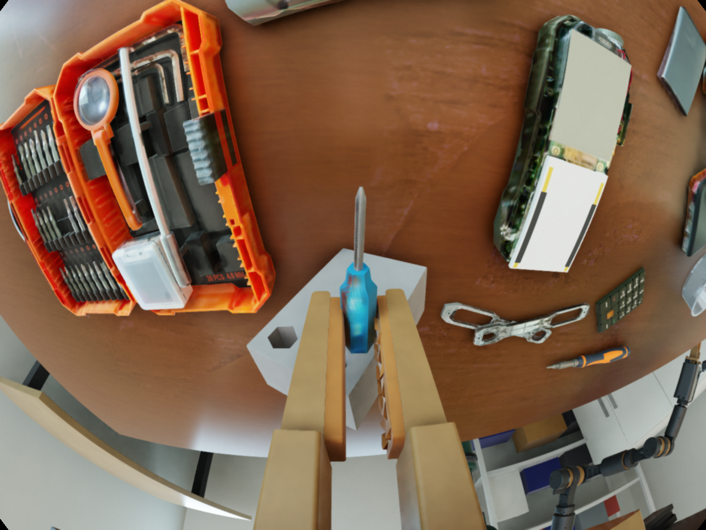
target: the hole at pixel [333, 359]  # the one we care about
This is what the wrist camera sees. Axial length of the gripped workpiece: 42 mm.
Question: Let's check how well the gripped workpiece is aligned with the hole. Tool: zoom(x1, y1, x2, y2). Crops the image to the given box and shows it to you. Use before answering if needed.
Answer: zoom(230, 200, 470, 440)
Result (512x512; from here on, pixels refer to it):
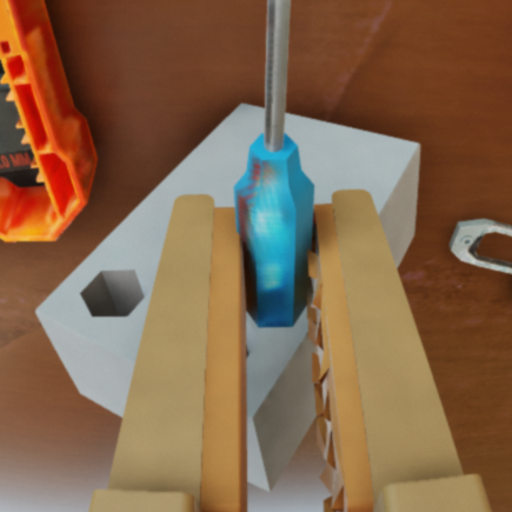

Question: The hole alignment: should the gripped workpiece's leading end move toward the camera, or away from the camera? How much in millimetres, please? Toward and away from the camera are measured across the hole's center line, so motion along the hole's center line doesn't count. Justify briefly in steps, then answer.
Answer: Leading end at (275, 307), hole at (220, 339)
Gap along the axis ≈ 18.4 mm
Pushed straight in, it lands at (286, 389)
Its miss has a component of 61.3 px toward the camera
Scale that way ≈ 5.56 px/mm
Offset = 61.3 / 5.56 = 11.0 mm
Answer: 11.0 mm away

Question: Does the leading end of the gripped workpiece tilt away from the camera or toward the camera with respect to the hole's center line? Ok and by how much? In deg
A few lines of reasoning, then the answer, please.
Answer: Leading end at (275, 307)
30 mm back along its center line: (273, 99)
If it were straight, that would be at (245, 89)
The difference has a component of 13.3 px toward the camera
At about 6.03 px/mm, that's 13.3 / 6.03 = 2.2 mm
Its back end leans asin(2.2 / 30) = 4° that way, so its leading end points away from the camera
Answer: 4° away

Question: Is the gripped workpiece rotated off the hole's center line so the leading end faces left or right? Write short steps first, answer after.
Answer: Leading end at (275, 307)
30 mm back along its center line: (273, 99)
If it were straight, that would be at (245, 89)
The difference has a component of 23.4 px right
At about 11.41 px/mm, that's 23.4 / 11.41 = 2.1 mm
Its back end leans asin(2.1 / 30) = 4° that way, so its leading end points left
Answer: left
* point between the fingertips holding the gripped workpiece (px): (273, 241)
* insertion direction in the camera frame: [0.10, 0.81, 0.58]
